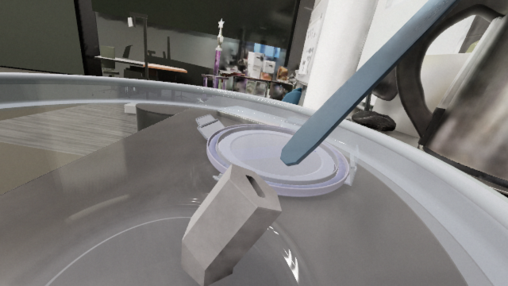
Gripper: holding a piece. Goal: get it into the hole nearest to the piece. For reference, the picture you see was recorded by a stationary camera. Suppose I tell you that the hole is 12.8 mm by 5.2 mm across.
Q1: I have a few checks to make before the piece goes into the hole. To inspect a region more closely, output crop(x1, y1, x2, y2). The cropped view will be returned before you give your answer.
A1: crop(190, 100, 370, 280)
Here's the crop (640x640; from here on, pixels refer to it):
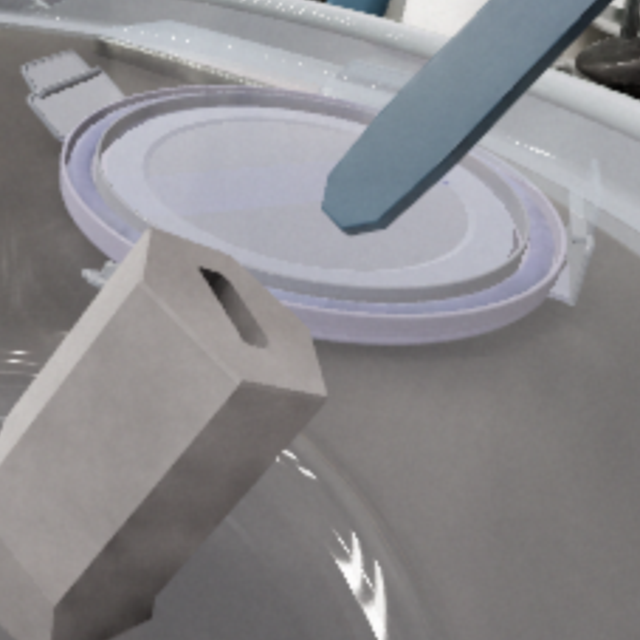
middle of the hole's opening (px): (235, 306)
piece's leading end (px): (334, 223)
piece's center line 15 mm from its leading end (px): (430, 126)
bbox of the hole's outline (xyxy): [198, 267, 270, 349]
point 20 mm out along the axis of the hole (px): (345, 169)
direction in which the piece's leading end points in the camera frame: [-0.69, 0.72, 0.09]
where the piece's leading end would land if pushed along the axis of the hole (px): (258, 316)
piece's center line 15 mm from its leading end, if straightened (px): (421, 117)

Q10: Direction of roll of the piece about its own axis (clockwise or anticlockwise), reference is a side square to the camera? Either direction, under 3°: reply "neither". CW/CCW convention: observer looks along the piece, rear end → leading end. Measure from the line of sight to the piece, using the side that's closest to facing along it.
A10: clockwise

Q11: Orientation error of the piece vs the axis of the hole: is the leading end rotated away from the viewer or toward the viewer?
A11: toward

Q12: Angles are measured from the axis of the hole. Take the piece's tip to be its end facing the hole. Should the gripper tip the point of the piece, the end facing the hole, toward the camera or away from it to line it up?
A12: Away from it
